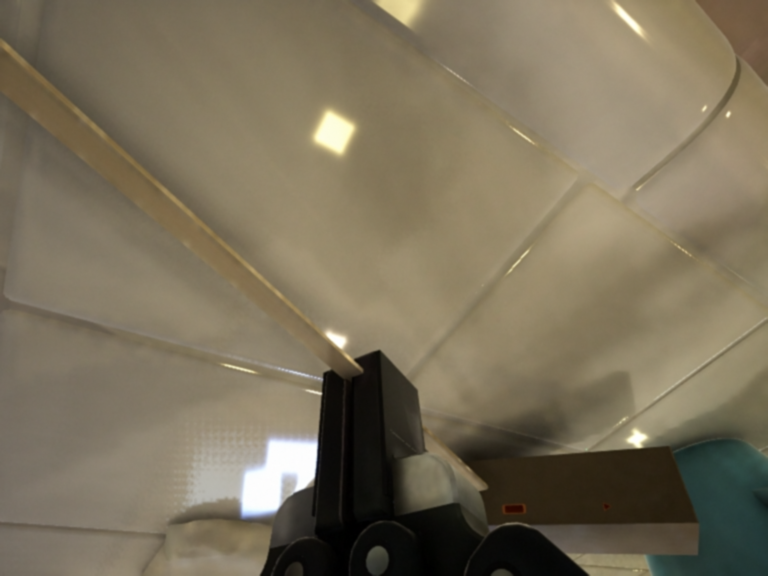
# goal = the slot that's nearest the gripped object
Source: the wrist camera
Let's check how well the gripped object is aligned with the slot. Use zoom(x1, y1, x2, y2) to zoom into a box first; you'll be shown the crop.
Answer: zoom(420, 410, 540, 530)
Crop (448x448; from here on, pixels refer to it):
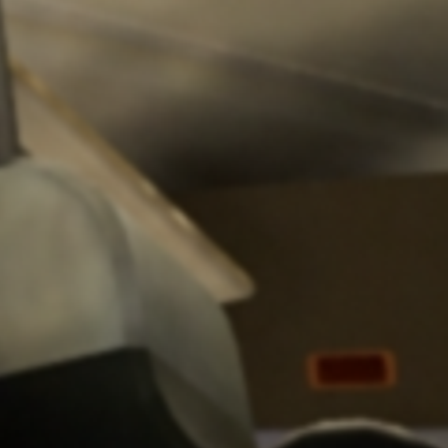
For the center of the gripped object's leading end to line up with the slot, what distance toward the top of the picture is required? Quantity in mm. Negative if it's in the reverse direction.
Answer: -5.1
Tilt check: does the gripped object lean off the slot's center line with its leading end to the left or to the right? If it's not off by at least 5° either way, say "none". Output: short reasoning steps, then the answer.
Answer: Leading end at (230, 293)
30 mm back along its center line: (107, 185)
If it were straight, that would be at (123, 164)
The difference has a component of 18.7 px to the left
At about 11.35 px/mm, that's 18.7 / 11.35 = 1.6 mm
Its tail end leans asin(1.6 / 30) = 3° that way, so its leading end points to the right
Final answer: none
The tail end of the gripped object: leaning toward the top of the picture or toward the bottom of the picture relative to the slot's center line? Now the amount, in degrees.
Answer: down, 3°
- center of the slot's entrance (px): (351, 369)
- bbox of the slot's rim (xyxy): [315, 354, 387, 384]
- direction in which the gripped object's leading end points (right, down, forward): [0.50, 0.61, 0.62]
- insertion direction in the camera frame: [0.45, 0.66, 0.60]
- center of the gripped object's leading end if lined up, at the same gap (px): (324, 334)
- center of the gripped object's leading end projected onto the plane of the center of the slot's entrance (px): (259, 328)
